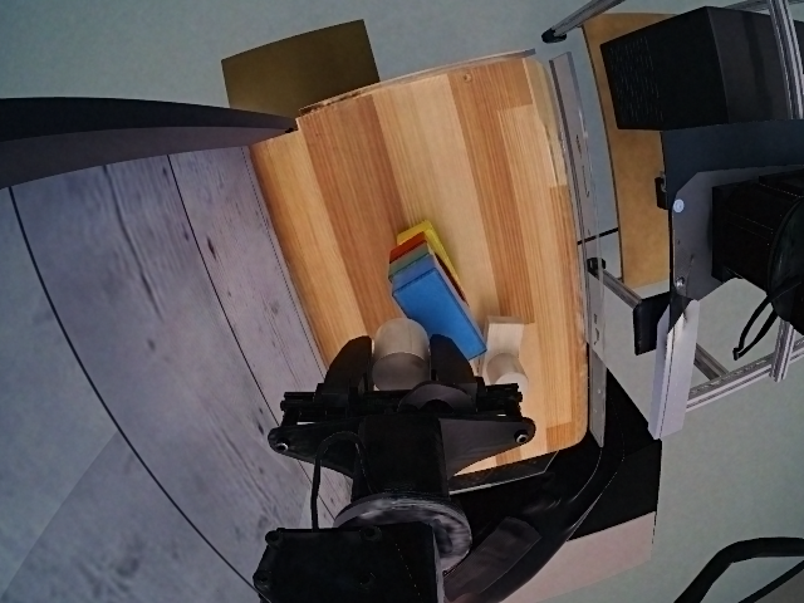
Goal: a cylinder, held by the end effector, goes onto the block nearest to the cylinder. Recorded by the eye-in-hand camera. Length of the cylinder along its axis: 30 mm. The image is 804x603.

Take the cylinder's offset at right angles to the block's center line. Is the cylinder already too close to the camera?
No

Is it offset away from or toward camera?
Away

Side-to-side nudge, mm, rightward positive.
22.6 mm

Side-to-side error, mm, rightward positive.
-22.6 mm

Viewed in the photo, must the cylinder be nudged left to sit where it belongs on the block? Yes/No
No

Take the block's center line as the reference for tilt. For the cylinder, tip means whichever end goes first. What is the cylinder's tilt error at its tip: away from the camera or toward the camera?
The tip is off by 6° toward the camera.

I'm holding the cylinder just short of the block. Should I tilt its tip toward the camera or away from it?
Away from the camera.
